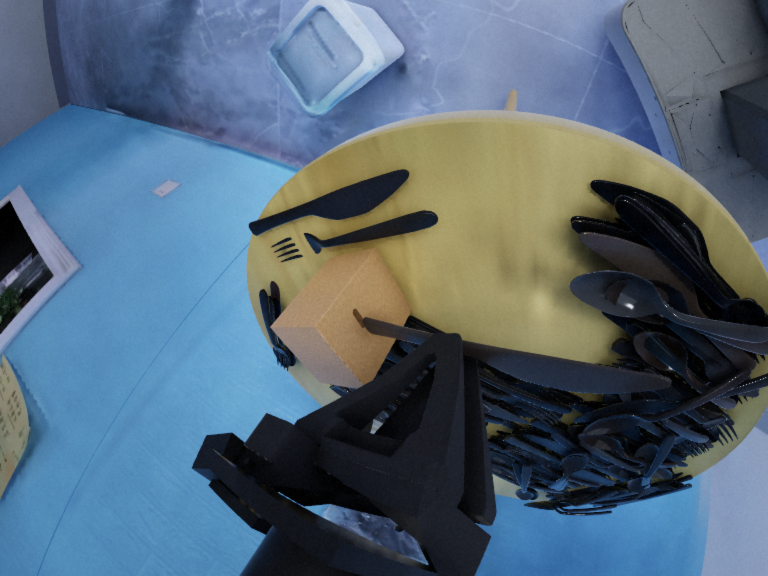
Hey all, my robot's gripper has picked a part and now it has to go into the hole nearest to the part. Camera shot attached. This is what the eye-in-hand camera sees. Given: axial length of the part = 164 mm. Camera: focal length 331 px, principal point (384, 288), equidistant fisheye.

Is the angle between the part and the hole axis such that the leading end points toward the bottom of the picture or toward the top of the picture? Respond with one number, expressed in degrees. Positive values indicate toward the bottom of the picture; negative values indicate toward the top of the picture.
-9
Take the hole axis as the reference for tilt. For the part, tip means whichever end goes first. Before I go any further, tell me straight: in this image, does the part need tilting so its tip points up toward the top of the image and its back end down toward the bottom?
No
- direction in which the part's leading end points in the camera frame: [-0.65, -0.06, 0.76]
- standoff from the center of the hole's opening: 4 mm
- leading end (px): (367, 325)
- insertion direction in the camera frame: [-0.77, 0.09, 0.63]
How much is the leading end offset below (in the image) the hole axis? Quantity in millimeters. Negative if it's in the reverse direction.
4
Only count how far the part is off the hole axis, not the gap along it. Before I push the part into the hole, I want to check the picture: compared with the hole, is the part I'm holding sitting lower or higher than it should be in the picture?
lower
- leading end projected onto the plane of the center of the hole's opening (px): (362, 325)
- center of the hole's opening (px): (359, 318)
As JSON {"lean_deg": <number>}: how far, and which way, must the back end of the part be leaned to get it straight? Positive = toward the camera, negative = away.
{"lean_deg": -10}
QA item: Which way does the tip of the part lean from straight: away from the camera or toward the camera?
The tip leans 10° away from the camera.
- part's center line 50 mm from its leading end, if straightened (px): (437, 322)
